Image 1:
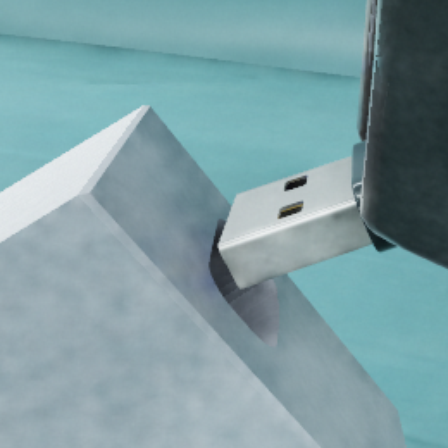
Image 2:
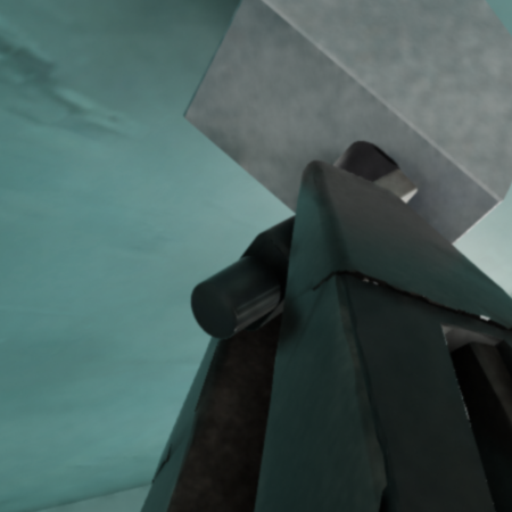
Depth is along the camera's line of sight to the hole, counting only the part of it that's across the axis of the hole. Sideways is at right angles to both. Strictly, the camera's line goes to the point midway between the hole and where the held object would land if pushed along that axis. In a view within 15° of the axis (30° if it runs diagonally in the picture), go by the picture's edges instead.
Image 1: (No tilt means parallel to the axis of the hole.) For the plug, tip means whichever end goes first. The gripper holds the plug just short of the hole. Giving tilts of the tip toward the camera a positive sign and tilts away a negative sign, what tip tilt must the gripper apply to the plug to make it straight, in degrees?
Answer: +2°
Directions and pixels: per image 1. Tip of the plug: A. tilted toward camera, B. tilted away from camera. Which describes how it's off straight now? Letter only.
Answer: B
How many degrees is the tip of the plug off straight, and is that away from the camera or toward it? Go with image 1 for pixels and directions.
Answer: 2°, away from the camera
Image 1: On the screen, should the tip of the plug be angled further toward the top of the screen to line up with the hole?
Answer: No
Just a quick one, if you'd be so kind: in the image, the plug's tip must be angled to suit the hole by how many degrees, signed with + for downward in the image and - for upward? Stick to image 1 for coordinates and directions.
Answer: +14°
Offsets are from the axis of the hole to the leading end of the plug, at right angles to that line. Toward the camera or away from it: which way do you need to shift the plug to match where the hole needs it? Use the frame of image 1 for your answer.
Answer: Away
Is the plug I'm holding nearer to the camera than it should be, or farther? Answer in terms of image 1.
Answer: It's nearer than it should be.
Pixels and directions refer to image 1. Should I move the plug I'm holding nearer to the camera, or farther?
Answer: I should move it farther.
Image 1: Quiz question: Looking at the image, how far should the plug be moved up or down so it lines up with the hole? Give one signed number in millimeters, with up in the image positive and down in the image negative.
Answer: -3.6 mm
